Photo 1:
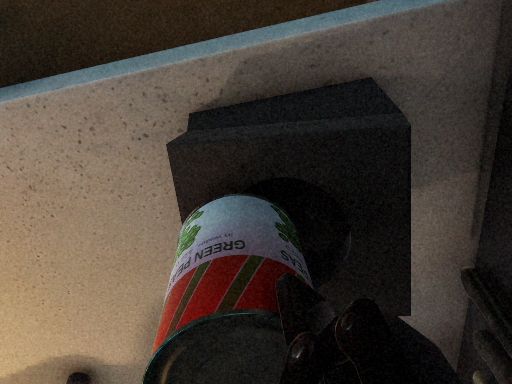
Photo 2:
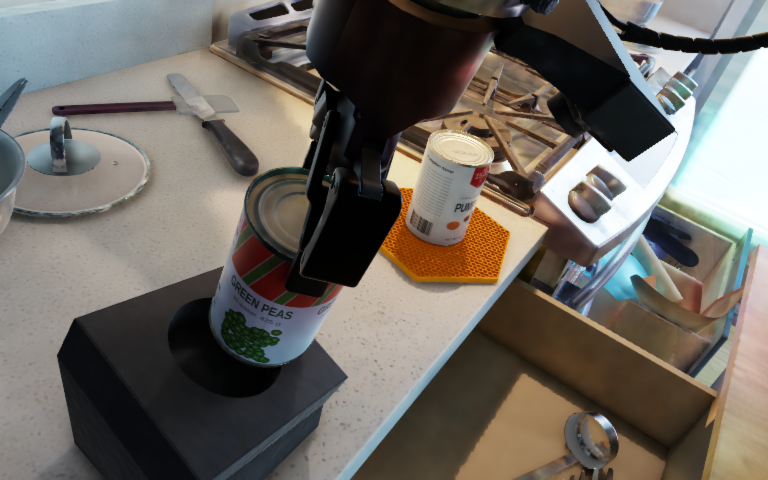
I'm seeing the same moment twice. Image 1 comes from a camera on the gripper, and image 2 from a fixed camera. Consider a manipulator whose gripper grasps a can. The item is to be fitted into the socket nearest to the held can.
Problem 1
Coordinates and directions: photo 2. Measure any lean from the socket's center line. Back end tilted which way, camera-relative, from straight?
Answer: Toward the camera.
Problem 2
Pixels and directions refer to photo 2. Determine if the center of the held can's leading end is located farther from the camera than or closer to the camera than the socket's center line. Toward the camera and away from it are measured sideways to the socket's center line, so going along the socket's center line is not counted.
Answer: farther
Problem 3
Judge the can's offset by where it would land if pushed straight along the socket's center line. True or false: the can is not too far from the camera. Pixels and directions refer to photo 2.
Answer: False
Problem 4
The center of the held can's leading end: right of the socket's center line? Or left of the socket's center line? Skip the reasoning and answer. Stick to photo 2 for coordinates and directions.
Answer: right
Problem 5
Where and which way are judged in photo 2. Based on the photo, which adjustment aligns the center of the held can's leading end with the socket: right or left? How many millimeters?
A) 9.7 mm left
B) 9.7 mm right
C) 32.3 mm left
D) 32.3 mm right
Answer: A
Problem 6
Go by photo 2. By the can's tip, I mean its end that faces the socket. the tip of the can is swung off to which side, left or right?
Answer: right
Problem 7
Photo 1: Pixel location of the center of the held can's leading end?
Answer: x=238, y=248
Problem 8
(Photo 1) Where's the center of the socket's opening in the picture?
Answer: x=285, y=237
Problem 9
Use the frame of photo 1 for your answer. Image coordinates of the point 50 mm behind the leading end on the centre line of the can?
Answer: x=240, y=296
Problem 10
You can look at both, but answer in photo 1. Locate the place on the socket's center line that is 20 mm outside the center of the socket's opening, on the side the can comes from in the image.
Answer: x=281, y=253
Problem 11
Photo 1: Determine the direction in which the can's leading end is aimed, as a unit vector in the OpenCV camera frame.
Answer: [-0.05, -0.37, 0.93]
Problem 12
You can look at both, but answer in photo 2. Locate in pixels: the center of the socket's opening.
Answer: x=227, y=344
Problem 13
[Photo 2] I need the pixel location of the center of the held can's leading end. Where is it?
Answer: x=263, y=319
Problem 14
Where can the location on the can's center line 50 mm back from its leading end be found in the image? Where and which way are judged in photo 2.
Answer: x=282, y=277
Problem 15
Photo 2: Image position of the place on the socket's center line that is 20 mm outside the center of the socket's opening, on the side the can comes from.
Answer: x=240, y=326
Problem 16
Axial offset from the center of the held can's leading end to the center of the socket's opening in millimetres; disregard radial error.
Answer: 12.9 mm
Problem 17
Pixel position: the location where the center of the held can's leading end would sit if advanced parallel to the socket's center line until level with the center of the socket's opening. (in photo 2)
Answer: x=255, y=330
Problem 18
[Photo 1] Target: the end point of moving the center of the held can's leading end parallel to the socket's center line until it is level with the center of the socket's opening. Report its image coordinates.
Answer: x=243, y=238
